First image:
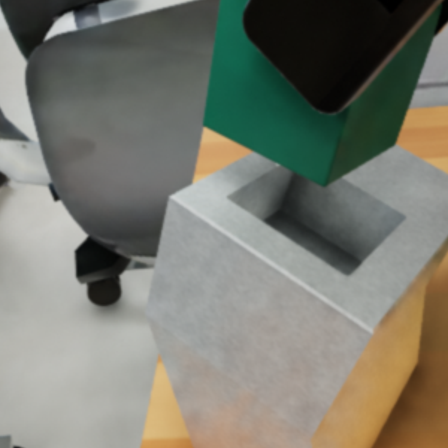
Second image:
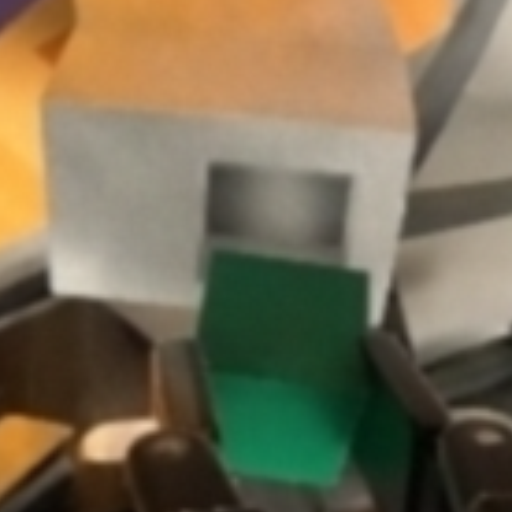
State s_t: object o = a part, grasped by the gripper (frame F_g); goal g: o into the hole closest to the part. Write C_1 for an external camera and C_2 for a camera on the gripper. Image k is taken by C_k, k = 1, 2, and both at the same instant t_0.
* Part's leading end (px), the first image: [302, 136]
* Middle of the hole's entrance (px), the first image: [321, 207]
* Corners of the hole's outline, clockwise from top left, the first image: [225, 197], [300, 152], [407, 216], [347, 277]
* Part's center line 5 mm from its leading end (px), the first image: [308, 113]
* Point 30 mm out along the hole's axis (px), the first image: [374, 81]
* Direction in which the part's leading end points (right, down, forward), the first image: [-0.19, 0.78, 0.60]
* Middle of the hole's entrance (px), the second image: [275, 231]
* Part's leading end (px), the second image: [280, 310]
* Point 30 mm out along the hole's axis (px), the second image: [266, 331]
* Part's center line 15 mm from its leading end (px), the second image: [274, 370]
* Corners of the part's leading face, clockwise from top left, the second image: [211, 246], [371, 269], [342, 368], [198, 347]
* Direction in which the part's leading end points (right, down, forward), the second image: [0.19, -0.69, 0.69]
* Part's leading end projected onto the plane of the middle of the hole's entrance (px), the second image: [284, 266]
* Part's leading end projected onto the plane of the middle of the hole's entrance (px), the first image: [282, 191]
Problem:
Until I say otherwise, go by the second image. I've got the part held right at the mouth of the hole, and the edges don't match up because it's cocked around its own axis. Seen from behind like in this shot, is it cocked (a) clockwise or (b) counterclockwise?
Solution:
a
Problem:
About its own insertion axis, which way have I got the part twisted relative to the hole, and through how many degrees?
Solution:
Clockwise, through 3 degrees.
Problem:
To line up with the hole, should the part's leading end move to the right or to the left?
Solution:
Left
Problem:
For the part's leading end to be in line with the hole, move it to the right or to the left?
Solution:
Left
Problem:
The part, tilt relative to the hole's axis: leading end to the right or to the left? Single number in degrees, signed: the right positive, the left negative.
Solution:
+1
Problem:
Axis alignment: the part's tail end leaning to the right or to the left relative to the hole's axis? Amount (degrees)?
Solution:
1° left
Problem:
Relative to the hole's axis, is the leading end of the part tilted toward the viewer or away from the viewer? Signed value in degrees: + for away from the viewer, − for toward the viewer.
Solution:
-7
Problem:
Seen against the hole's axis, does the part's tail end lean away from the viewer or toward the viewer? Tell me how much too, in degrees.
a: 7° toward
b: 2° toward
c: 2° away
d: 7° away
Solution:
d
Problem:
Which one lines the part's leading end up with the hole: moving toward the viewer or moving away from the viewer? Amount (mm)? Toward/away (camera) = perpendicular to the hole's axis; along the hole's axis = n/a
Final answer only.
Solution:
8.8 mm toward
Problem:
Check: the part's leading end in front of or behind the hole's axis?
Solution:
Behind
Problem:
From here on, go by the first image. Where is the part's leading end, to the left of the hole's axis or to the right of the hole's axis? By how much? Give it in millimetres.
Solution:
9.1 mm left
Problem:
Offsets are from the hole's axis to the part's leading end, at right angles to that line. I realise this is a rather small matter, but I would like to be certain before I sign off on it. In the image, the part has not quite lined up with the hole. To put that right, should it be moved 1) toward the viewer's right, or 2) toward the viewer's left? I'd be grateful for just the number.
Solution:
1
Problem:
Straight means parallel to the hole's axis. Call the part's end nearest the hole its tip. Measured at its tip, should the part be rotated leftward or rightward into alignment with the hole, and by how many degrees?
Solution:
Leftward, 6°
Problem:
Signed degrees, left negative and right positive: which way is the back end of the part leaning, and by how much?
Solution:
-6°
